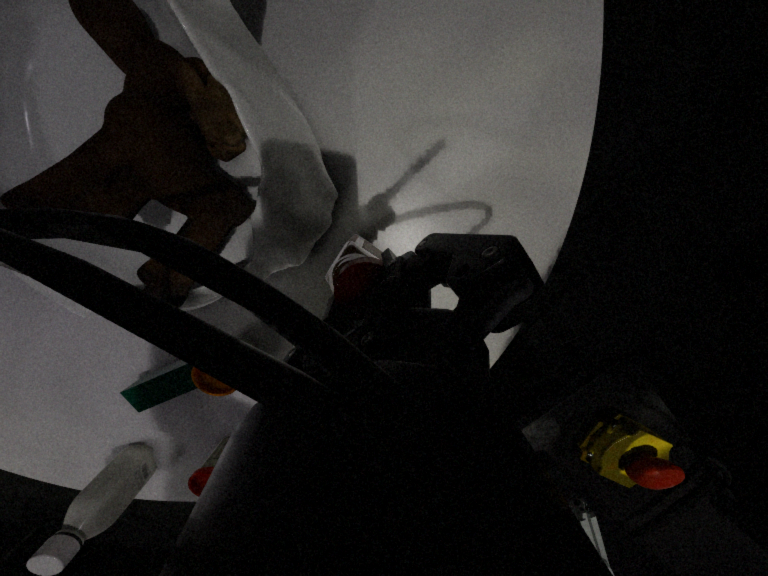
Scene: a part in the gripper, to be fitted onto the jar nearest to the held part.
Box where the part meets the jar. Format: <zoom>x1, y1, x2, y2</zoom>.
<zoom>310, 220, 440, 350</zoom>
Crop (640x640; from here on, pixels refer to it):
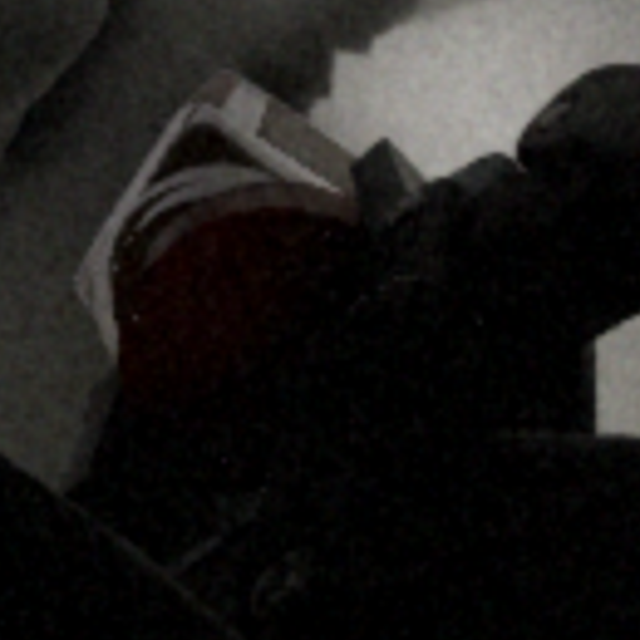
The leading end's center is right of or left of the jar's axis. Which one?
Right
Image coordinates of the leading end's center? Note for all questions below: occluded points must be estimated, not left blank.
(278, 325)
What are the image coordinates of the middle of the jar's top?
(216, 301)
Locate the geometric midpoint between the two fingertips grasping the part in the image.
(279, 304)
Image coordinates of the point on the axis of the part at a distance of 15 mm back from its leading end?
(276, 366)
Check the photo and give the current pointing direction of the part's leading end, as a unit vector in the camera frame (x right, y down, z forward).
[-0.05, -0.38, 0.92]
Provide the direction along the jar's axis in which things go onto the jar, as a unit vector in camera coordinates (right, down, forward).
[-0.05, -0.29, 0.95]
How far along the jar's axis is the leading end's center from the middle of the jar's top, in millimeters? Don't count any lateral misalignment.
Can't tell exactly from this far: about 3 to 22 mm. A closer look would help.
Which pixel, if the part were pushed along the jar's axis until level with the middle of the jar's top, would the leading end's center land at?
(279, 306)
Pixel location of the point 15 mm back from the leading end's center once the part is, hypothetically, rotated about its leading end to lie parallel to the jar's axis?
(276, 357)
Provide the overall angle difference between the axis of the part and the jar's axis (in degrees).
5°
